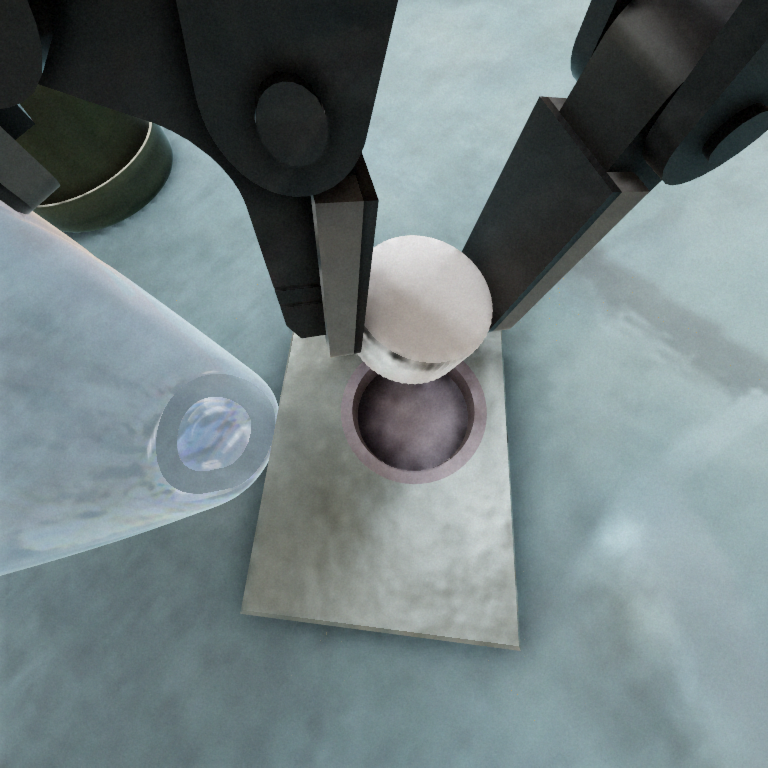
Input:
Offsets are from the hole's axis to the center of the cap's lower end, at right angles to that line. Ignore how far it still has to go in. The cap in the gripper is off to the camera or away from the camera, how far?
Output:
Away from the camera, 18.1 mm.
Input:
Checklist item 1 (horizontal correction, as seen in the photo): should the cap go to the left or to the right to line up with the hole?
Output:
Right
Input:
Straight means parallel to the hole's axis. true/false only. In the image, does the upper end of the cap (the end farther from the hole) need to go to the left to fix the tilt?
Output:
true
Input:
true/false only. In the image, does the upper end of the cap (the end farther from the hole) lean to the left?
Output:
false
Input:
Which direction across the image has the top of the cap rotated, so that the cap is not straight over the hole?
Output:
Right
